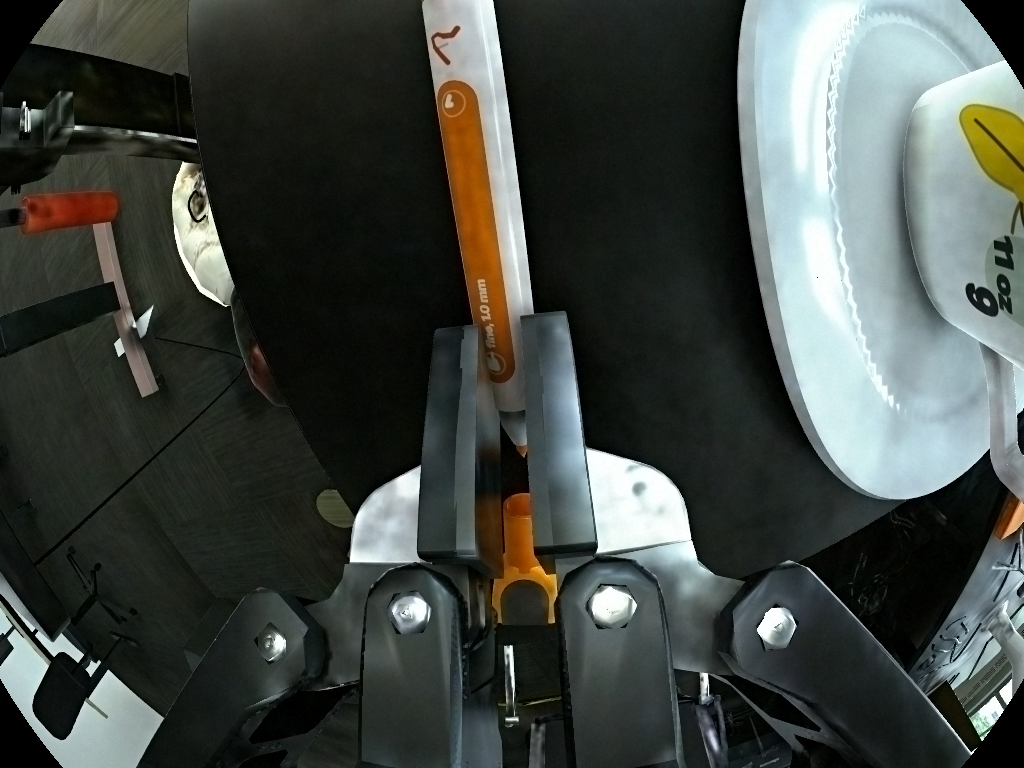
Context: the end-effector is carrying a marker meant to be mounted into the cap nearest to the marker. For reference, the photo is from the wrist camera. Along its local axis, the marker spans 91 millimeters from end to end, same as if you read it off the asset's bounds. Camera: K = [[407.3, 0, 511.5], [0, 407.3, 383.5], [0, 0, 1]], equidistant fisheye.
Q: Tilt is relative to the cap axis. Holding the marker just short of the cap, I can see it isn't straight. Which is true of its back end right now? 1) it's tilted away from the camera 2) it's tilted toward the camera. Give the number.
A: 2
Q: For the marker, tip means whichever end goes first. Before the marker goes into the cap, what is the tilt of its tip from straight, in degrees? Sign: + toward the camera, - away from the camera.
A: -11°
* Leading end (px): (523, 458)
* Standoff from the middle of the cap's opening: 16.0 mm
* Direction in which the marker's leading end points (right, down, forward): [0.13, 0.84, 0.52]
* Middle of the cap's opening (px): (524, 505)
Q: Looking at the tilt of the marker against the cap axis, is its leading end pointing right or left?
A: Right
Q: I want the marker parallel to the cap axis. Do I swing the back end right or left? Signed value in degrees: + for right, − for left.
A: +5
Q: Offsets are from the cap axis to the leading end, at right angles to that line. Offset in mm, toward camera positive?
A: 4.3 mm
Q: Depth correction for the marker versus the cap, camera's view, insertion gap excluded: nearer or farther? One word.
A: farther
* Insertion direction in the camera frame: [0.03, 0.94, 0.35]
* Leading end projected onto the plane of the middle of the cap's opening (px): (524, 516)
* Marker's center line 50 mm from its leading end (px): (488, 214)
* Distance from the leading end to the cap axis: 4.3 mm
